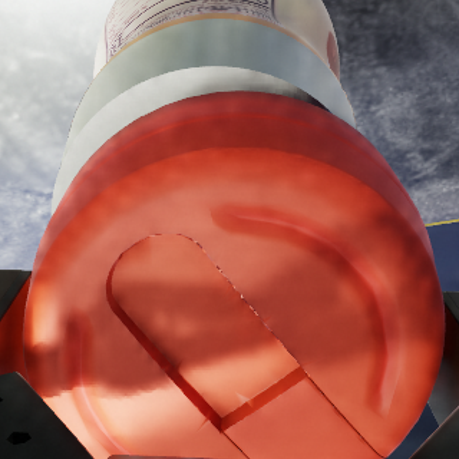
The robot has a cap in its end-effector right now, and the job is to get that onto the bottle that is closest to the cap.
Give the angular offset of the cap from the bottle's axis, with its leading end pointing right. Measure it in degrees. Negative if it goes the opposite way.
-1
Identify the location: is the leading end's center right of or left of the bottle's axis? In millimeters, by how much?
4.1 mm right
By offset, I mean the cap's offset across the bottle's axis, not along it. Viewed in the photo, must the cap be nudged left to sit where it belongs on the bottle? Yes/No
Yes
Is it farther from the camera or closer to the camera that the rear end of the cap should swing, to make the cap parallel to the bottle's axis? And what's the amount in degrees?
4° farther
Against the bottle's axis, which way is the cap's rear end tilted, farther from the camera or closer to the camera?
closer
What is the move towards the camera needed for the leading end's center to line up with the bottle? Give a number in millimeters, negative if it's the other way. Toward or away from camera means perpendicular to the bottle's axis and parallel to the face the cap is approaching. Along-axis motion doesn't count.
5.8
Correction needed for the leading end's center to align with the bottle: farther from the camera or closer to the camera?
closer
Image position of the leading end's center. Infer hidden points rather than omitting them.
(229, 271)
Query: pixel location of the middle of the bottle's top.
(211, 224)
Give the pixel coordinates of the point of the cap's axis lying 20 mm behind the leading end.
(230, 323)
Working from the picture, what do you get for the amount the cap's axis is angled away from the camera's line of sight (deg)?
27
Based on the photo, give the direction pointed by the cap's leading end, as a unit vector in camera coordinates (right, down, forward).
[0.03, -0.39, 0.92]
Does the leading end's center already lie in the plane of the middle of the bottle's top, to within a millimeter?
no
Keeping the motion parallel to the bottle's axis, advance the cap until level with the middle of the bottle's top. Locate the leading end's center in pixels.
(230, 249)
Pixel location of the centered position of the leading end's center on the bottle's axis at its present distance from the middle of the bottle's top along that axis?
(210, 245)
